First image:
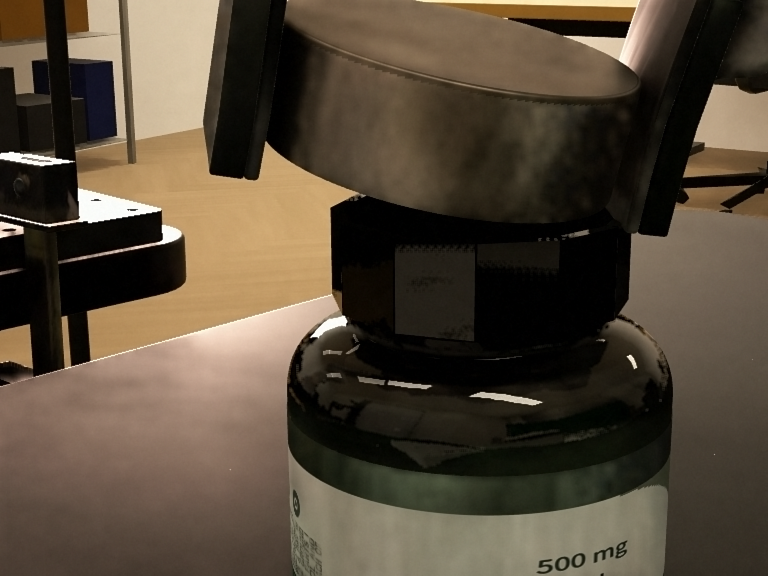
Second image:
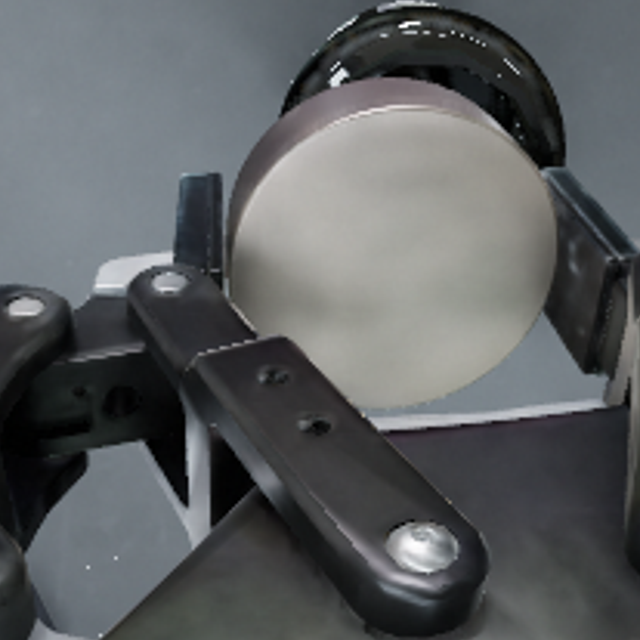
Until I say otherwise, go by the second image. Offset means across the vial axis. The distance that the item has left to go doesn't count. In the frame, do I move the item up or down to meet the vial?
up
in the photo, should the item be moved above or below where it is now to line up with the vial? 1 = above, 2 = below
1
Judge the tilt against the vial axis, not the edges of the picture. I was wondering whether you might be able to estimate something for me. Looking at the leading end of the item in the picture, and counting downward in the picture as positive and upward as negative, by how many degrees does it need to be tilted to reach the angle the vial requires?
+9°
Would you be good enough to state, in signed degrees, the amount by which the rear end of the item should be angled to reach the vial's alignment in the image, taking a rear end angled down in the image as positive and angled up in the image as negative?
-9°
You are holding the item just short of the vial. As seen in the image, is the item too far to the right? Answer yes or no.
No
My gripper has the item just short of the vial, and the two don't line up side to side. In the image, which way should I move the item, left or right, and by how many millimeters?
Right, 8.7 mm
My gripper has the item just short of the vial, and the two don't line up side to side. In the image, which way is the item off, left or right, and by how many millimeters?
Left, 8.7 mm
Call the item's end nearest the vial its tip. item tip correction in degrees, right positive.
10
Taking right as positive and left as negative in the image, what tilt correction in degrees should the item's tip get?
10°
